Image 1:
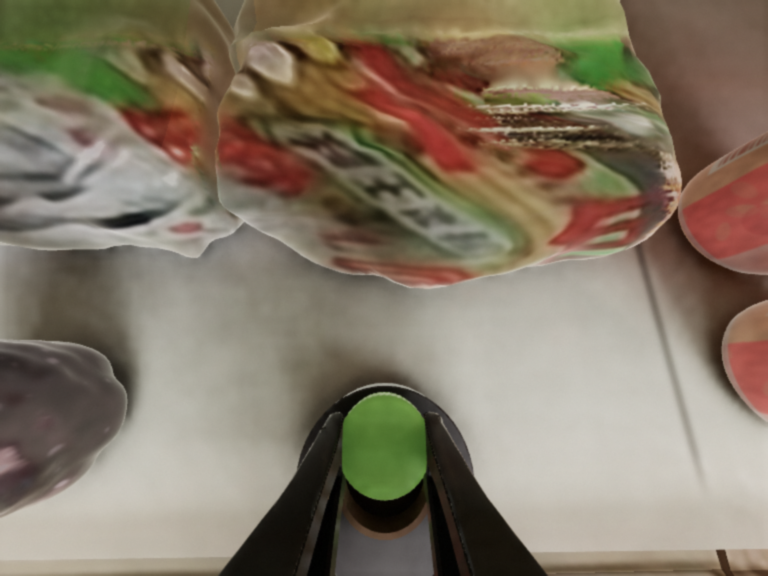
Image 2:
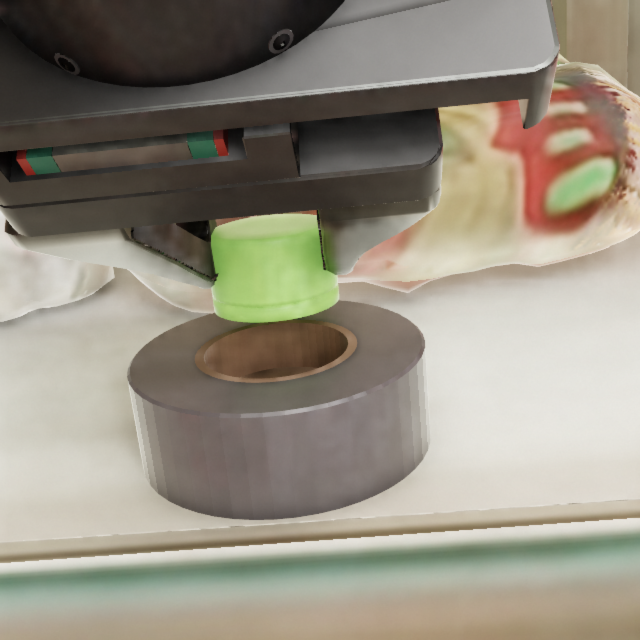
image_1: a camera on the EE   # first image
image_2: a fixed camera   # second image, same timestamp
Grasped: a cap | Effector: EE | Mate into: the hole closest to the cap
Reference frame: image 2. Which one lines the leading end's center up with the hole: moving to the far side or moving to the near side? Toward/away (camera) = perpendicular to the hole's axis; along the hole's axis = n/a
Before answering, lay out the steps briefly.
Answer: Image 2: leading end at (277, 304), hole at (276, 348)
Image 1: leading end at (384, 435), hole at (385, 480)
Let g be the gap along the axis, d the offset away from image 2's camera, and s the offset to the right in image 2
s ≈ 1.4 mm
In image 2 it looks 10.3 mm out along the axis: 0.93 g + 0.37 d = 10.3
In image 1 it looks -13.8 mm out along the axis: 0.31 g - 0.95 d - 0.08 s = -13.8
Solving: g = 4.7 mm, d = 16.0 mm
Answer: near side

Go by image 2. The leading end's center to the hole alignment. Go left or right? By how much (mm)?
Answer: left, 1.4 mm

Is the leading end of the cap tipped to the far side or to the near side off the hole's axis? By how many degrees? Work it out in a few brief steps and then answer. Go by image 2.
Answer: If it were straight, the cap would be seen about 71° from end-on
It's seen about 73° from end-on
Its tail end leans 73 - 71 = 2° to the far side, so its leading end points to the near side
Answer: near side, 2°
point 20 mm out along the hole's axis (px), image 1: (385, 506)
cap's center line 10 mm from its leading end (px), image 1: (384, 440)
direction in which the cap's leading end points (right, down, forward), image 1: [0.00, 0.32, 0.95]
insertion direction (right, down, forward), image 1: [-0.01, 0.27, 0.96]
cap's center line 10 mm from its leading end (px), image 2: (272, 263)
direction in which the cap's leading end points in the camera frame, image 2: [0.10, 0.95, 0.30]
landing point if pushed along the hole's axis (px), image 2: (279, 323)
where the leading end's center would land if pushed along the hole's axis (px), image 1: (384, 432)

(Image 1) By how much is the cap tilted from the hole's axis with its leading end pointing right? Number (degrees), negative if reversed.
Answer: 0
